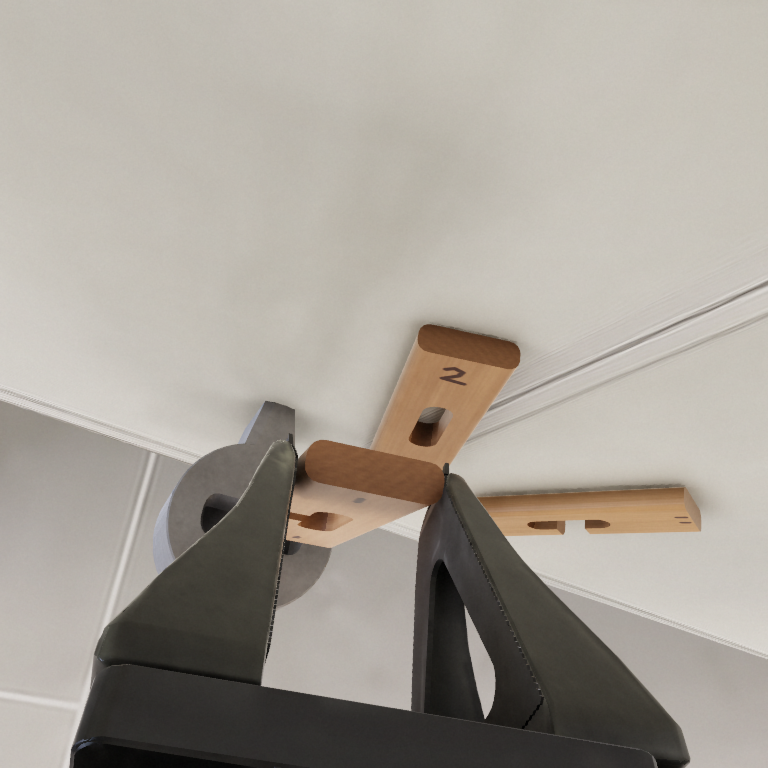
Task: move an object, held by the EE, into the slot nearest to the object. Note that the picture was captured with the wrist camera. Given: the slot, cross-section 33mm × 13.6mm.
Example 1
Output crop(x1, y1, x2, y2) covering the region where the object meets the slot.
crop(130, 250, 560, 680)
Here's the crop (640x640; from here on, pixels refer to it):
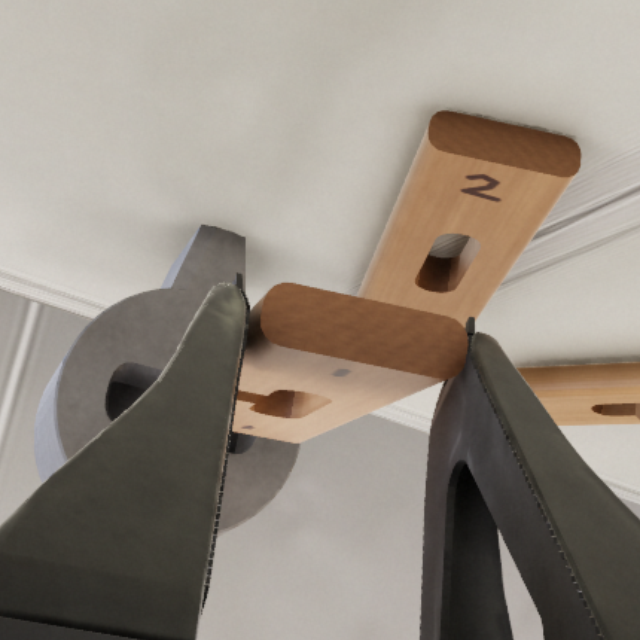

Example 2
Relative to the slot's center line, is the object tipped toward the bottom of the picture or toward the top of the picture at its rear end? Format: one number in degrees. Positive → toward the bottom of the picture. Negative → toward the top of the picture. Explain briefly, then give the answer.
Leading end at (244, 411)
50 mm back along its center line: (298, 376)
If it were straight, that would be at (332, 341)
The difference has a component of 37.5 px toward the bottom of the picture
At about 6.0 px/mm, that's 37.5 / 6.0 = 6.2 mm
Its rear end leans asin(6.2 / 50) = 7° that way, so its leading end points toward the top of the picture
Answer: 7

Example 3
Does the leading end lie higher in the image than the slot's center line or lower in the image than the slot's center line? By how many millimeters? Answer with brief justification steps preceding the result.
Leading end at (244, 411), slot at (184, 408)
Gap along the axis ≈ 21.4 mm
Pushed straight in, it lands at (215, 435)
Its miss has a component of 23.7 px toward the bottom of the picture
Scale that way ≈ 4.7 px/mm
Offset = 23.7 / 4.7 = 5.0 mm
Answer: Lower, 5.0 mm

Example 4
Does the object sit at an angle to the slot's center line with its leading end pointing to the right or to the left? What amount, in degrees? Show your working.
Leading end at (244, 411)
50 mm back along its center line: (298, 376)
If it were straight, that would be at (332, 341)
The difference has a component of 32.4 px to the left
At about 5.89 px/mm, that's 32.4 / 5.89 = 5.5 mm
Its rear end leans asin(5.5 / 50) = 6° that way, so its leading end points to the right
Answer: Right, 6 degrees

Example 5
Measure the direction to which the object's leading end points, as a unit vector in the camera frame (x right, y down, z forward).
[-0.27, 0.27, 0.93]

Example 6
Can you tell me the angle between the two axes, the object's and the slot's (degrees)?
10 degrees
